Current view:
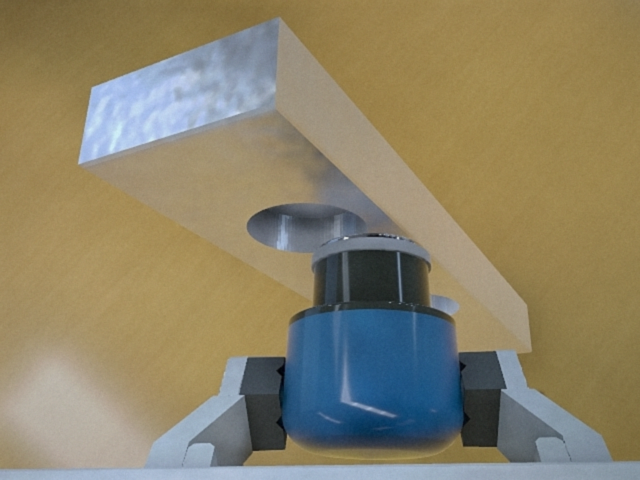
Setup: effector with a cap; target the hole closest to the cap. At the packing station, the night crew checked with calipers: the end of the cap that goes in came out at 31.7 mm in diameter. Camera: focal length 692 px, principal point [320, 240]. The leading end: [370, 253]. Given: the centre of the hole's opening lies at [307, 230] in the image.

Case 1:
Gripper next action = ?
Move the cap 17.1 mm left and 1.1 mm closer to the camera. Then slide it straight in.
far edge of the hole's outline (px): [309, 253]
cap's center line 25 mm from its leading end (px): [371, 345]
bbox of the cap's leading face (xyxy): [315, 232, 426, 271]
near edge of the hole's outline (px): [304, 203]
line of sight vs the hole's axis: 66°
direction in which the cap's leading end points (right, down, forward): [0.02, -0.93, 0.38]
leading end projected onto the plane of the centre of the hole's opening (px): [370, 232]
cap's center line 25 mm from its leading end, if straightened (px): [371, 345]
